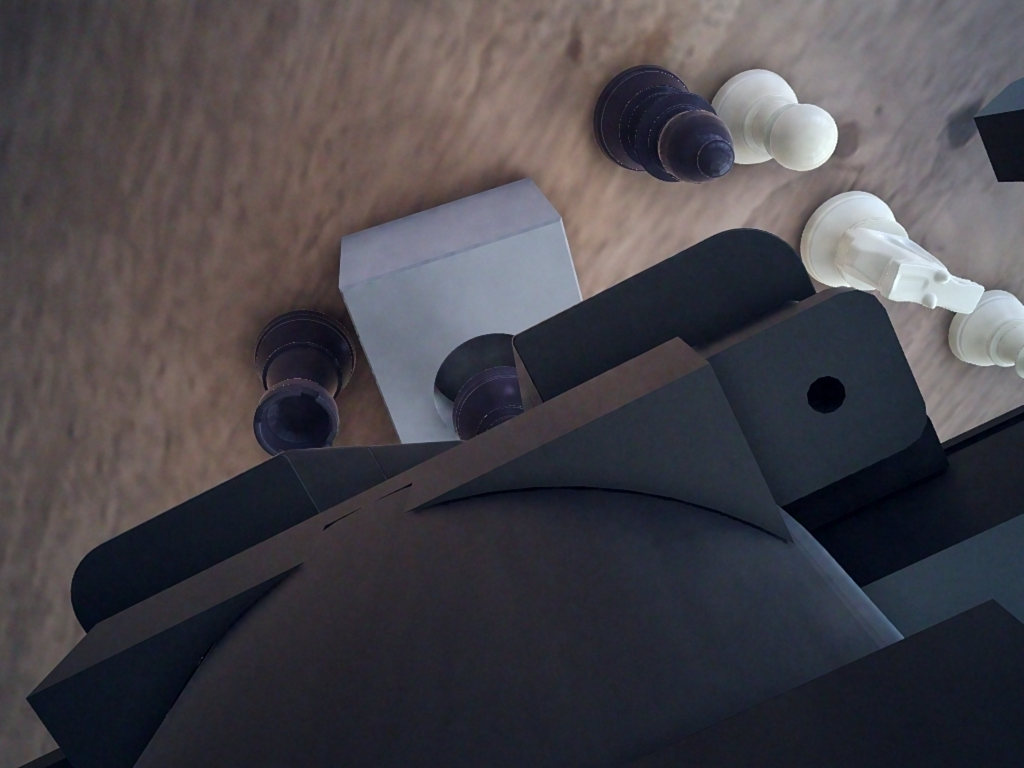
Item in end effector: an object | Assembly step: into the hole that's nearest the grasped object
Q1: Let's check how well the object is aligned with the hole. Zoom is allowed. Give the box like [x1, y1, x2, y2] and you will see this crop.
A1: [360, 270, 600, 510]
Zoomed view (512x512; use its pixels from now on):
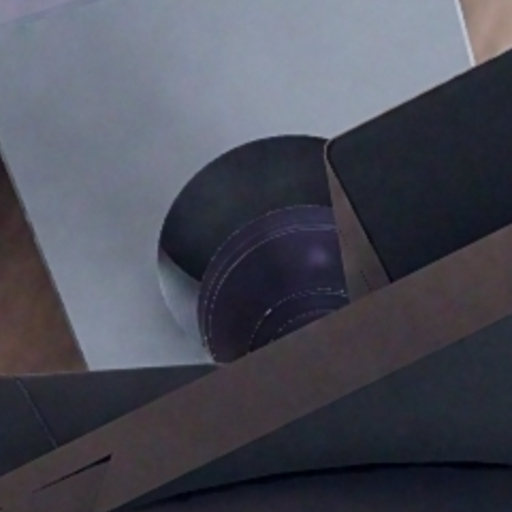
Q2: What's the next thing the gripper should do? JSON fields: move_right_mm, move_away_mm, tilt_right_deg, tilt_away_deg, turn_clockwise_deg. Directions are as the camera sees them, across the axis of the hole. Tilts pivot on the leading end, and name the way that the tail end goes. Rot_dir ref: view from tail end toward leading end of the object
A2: {"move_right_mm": -0.2, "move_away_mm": -4.0, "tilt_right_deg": 0, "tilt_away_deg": 4, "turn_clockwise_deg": 0}
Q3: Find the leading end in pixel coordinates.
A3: [305, 306]
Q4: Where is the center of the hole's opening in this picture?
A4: [287, 255]
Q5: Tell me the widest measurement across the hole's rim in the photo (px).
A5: 260
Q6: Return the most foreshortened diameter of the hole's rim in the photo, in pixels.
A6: 231
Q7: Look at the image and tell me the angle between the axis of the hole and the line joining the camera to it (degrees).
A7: 27
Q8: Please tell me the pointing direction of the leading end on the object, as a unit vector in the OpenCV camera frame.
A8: [-0.13, -0.37, 0.92]
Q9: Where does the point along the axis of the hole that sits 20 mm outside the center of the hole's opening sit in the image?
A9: [320, 359]
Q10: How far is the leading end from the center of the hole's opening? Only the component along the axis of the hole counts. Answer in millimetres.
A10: 3.1 mm
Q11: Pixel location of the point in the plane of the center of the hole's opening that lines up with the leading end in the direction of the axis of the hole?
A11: [300, 290]
